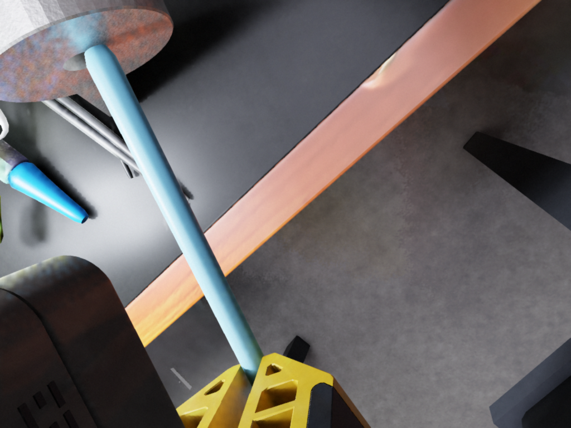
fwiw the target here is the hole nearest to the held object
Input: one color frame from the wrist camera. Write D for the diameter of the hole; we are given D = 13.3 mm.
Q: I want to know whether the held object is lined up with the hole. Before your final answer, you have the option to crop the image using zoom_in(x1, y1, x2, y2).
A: zoom_in(0, 0, 180, 180)
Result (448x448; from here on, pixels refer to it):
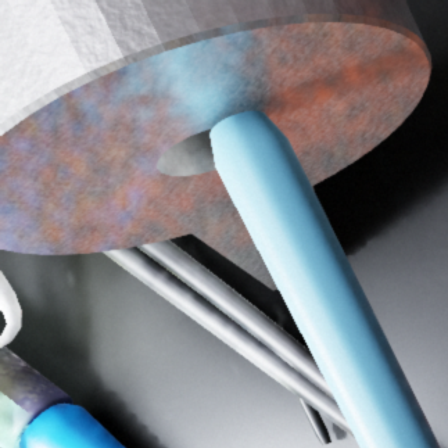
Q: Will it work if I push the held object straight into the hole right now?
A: No. Shift the held object 4 mm left and 7 mm to the far side. Then guide it straight in.
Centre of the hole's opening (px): (211, 150)
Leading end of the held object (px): (238, 125)
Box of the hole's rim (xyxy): [156, 124, 264, 176]
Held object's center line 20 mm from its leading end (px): (316, 280)
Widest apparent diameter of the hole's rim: 113 px
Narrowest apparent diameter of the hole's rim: 40 px
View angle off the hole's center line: 70°
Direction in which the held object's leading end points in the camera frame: [-0.43, -0.90, -0.10]
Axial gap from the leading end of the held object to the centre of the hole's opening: 1 mm
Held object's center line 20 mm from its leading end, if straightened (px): (314, 281)
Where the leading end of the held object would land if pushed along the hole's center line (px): (234, 118)
